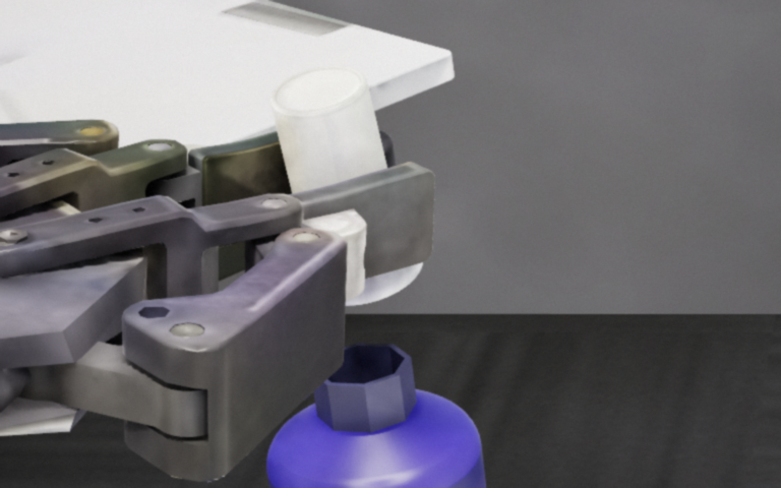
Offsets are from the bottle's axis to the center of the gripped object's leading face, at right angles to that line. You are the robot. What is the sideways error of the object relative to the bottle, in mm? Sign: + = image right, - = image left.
+3.0 mm
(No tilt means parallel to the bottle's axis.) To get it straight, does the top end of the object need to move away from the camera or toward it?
Away
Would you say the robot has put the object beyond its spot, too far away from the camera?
No
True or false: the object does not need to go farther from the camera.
False
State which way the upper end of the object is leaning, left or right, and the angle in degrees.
Left, 5 degrees
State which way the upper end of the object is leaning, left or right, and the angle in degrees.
Left, 5 degrees
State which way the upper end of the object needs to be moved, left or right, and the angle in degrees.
Right, 5 degrees
